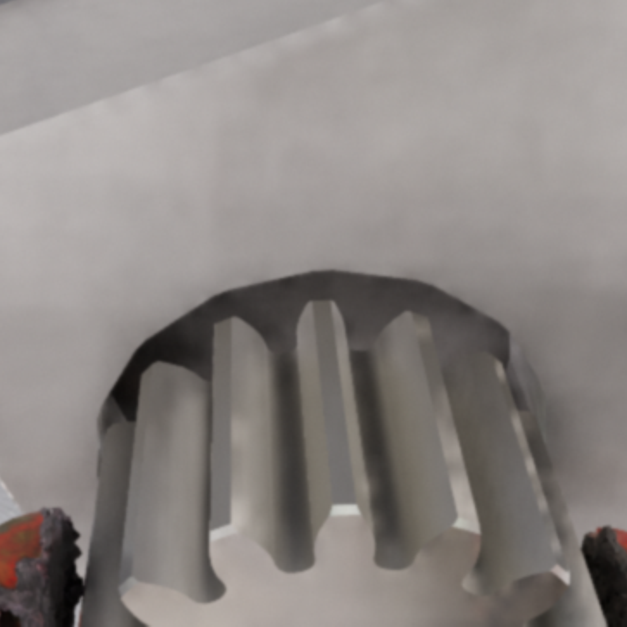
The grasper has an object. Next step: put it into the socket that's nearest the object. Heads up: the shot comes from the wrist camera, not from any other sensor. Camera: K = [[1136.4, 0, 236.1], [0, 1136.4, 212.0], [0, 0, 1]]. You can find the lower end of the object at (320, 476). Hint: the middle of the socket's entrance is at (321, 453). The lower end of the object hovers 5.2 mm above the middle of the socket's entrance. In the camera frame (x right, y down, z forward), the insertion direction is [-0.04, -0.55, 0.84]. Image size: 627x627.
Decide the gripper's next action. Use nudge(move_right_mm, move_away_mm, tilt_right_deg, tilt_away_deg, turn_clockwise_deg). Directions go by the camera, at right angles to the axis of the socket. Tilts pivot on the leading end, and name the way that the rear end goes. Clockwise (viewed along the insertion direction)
nudge(0.4, 2.2, 2, 2, 0)
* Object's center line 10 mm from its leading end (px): (327, 556)
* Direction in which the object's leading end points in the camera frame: [0.00, -0.51, 0.86]
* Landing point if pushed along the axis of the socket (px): (315, 438)
